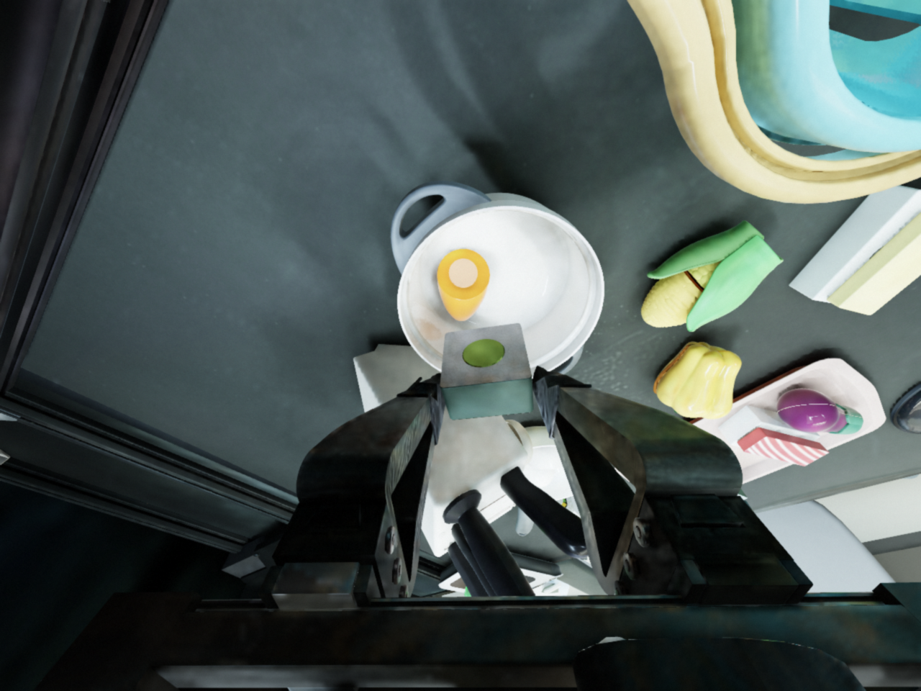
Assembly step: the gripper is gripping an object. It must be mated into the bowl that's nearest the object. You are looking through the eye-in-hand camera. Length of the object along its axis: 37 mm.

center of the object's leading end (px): (484, 344)
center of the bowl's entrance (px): (499, 312)
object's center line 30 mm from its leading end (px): (487, 388)
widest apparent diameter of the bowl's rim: 202 px
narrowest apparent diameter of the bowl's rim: 172 px
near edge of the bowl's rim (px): (489, 210)
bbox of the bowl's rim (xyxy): [400, 209, 601, 382]
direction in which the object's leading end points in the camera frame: [0.02, -0.63, 0.78]
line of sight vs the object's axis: 39°
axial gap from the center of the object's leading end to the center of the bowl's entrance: 30 mm
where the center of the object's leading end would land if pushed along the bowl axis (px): (482, 312)
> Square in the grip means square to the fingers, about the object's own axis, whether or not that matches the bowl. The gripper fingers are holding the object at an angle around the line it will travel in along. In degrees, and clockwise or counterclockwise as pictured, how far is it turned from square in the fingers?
8 degrees, counterclockwise
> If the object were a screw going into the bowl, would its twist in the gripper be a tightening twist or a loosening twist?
It would be a loosening twist of 8 degrees.
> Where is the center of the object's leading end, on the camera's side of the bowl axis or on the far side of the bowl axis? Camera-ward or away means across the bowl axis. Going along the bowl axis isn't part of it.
camera's side
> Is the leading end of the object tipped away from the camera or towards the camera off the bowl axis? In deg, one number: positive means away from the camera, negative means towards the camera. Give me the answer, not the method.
-1
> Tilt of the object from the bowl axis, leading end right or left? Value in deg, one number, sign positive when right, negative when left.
1
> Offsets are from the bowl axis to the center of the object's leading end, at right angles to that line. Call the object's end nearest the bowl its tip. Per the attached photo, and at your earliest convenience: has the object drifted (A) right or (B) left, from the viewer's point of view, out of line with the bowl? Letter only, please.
B
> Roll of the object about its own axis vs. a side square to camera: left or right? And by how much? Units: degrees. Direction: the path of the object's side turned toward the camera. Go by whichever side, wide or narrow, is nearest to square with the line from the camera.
left, 5°
